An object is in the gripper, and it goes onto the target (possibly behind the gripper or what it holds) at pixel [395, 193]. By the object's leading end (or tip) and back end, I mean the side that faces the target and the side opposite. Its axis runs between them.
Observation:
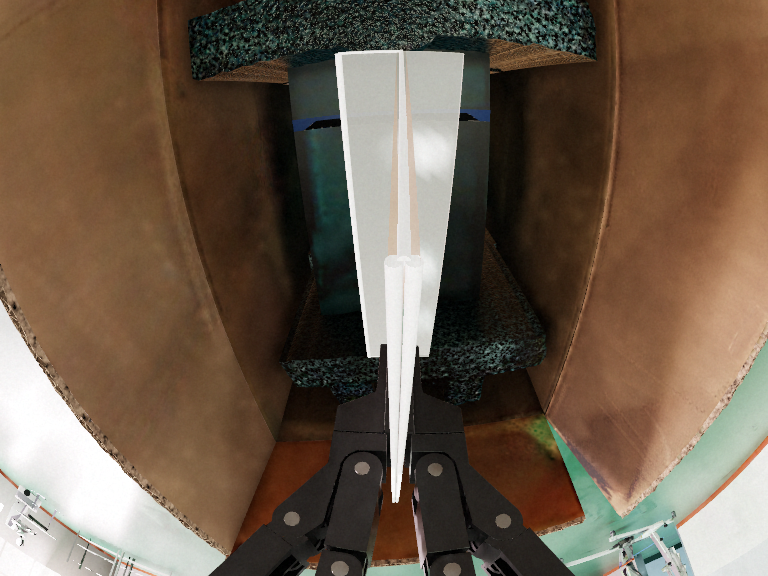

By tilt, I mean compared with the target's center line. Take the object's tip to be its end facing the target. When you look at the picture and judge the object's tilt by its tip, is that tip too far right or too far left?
The tip is too far right.
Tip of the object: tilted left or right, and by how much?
Right by 2°
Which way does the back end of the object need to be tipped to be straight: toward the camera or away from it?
The back end needs to be tipped toward the camera.
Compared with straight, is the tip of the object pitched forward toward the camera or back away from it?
The tip is pitched forward toward the camera.
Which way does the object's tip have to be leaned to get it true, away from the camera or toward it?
Away
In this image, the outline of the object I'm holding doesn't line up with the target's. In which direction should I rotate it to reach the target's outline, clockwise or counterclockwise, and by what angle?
Counterclockwise, 2°.
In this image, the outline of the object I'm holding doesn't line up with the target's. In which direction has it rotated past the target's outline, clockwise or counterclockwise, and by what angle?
Clockwise, 2°.
